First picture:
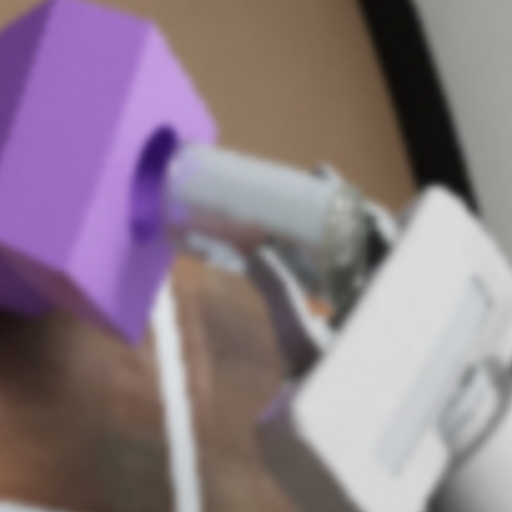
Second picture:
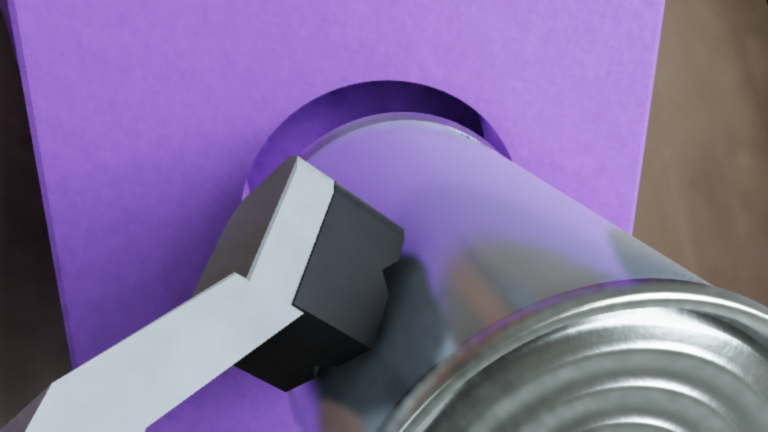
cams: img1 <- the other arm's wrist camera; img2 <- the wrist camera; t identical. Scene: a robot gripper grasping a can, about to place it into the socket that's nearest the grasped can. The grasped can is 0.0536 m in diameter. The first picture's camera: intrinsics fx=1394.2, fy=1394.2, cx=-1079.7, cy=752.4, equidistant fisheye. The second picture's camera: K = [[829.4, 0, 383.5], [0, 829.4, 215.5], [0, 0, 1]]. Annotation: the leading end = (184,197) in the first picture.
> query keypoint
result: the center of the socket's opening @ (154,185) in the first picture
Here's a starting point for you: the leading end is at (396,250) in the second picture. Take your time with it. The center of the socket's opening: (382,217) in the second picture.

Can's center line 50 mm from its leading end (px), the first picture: (275,224)
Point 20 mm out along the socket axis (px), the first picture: (190,201)
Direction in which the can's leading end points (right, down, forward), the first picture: [-0.24, -0.46, 0.86]
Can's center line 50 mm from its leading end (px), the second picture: (481,370)
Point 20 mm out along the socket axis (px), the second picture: (395,260)
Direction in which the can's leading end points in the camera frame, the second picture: [-0.22, -0.28, 0.93]
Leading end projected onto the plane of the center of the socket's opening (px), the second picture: (385,214)
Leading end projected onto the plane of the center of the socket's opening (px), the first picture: (154,183)
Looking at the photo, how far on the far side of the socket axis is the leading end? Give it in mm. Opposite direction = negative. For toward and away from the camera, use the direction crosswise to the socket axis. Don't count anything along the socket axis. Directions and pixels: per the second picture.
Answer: -0.4
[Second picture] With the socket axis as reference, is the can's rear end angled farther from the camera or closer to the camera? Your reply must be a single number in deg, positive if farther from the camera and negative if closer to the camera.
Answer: -5
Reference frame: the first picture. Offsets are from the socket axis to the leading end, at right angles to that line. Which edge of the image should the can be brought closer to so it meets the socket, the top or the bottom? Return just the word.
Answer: bottom
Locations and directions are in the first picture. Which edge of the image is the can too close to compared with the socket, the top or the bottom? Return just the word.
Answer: top
